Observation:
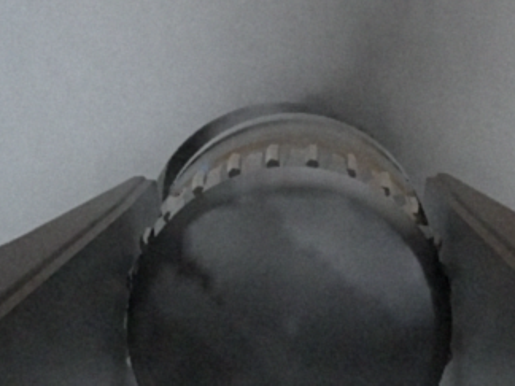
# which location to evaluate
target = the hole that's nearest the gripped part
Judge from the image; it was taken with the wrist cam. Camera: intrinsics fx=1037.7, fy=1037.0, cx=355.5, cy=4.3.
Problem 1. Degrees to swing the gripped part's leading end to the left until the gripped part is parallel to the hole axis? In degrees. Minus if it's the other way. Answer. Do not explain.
0

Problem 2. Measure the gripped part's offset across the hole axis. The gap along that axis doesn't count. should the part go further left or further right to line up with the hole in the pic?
further left

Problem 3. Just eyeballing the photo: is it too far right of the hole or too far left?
It's too far right.

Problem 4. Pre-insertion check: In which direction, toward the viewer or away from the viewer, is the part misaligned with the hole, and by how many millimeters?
Toward the viewer, 3.9 mm

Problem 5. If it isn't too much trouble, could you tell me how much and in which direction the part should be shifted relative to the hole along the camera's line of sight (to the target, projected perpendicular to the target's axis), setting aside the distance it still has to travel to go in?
3.9 mm away from the camera

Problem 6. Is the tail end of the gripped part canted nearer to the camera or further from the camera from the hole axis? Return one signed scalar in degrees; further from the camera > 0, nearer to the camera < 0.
-1

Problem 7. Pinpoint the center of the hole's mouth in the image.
(281, 235)

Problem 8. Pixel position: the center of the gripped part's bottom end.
(292, 241)

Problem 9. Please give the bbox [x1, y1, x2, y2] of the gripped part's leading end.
[160, 111, 423, 369]

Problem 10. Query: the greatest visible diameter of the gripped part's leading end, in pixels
264 px

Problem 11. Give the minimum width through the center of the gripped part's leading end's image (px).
256 px

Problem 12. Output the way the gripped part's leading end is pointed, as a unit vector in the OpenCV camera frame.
[-0.05, -0.08, 1.00]

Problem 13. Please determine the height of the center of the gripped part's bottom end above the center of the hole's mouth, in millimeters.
14.0 mm

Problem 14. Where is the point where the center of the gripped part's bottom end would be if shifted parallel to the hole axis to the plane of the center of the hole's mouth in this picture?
(294, 208)
